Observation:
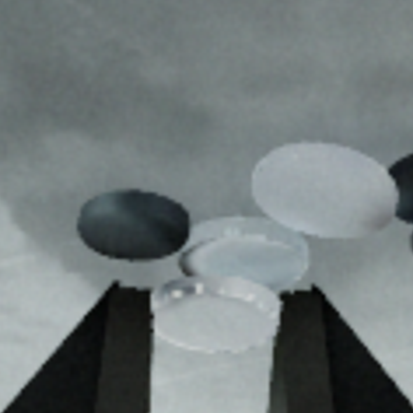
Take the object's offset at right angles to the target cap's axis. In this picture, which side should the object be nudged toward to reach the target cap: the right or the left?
It should be nudged toward the right.

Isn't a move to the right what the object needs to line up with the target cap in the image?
Yes

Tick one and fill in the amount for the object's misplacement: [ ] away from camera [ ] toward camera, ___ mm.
Away from camera, 1.8 mm

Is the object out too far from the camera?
Yes
